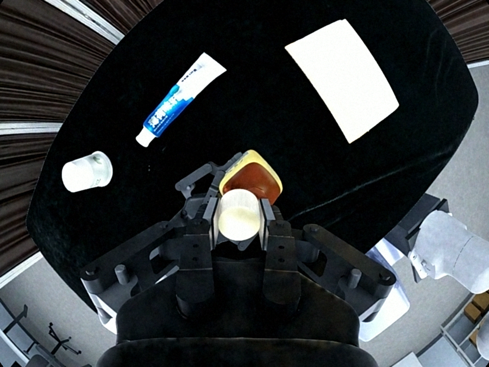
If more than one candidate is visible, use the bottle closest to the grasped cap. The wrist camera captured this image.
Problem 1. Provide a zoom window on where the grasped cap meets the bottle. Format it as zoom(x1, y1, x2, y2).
zoom(190, 160, 300, 270)
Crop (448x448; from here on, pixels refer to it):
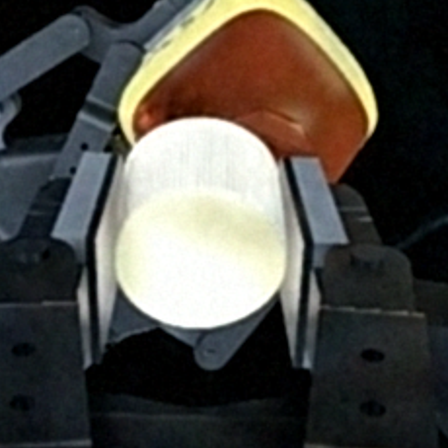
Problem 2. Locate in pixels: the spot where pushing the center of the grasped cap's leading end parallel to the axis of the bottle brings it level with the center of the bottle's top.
[202, 179]
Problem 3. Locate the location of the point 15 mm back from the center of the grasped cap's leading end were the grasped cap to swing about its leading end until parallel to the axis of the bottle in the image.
[200, 213]
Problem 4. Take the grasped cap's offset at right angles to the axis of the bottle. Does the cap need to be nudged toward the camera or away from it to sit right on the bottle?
Away from it
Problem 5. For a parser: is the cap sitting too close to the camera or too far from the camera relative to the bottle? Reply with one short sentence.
It is too close to the camera.
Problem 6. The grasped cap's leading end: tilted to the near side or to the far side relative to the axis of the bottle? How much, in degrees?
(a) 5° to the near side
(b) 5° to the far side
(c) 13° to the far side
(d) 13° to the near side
d
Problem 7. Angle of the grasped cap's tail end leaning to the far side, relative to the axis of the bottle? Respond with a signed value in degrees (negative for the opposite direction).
13
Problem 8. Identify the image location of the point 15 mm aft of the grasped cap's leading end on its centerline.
[201, 230]
